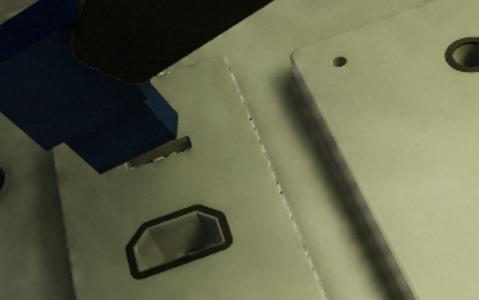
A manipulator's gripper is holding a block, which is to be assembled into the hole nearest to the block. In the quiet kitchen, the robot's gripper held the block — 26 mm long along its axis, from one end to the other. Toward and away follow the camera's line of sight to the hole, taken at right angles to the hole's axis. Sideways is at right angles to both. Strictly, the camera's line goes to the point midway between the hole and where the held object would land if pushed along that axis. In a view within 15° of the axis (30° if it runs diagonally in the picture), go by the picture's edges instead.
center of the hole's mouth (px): [176, 238]
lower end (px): [139, 140]
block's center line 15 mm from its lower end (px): [79, 80]
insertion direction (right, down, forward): [0.17, 0.53, 0.83]
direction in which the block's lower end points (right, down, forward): [0.49, 0.50, 0.71]
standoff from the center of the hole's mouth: 32.9 mm
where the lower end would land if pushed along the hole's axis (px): [189, 245]

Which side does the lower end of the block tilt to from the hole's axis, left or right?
right

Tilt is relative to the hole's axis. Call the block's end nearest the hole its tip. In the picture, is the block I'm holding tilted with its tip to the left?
No

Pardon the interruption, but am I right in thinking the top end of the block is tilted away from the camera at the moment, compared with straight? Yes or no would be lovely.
Yes

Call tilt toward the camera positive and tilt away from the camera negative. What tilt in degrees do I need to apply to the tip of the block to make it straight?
-11°

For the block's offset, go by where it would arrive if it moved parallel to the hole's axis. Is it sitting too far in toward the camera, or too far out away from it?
Too far in toward the camera

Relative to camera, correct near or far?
Far
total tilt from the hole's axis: 20 degrees
